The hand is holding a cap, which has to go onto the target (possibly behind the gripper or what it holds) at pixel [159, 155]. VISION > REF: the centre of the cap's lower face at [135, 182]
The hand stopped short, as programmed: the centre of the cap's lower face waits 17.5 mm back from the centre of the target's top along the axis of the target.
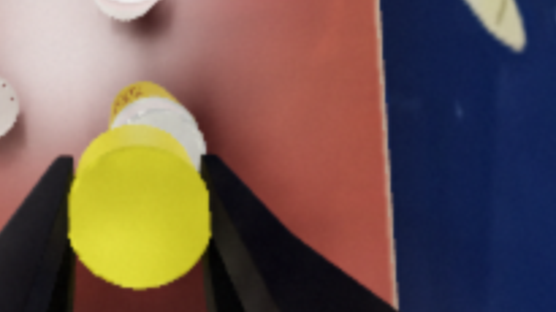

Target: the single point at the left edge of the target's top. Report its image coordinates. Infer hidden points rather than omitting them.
[111, 155]
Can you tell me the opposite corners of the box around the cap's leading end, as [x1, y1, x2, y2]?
[76, 123, 195, 240]
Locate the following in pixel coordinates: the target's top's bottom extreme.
[159, 202]
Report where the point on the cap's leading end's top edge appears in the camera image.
[135, 123]
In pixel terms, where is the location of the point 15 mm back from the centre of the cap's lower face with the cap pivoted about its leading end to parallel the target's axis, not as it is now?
[137, 200]
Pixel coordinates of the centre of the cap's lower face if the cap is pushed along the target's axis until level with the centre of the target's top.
[133, 166]
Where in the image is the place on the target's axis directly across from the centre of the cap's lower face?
[165, 170]
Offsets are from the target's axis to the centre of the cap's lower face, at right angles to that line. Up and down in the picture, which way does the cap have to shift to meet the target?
Up
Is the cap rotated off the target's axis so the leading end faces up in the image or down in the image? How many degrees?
up, 1.2°
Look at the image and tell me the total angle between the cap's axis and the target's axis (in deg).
1.2°
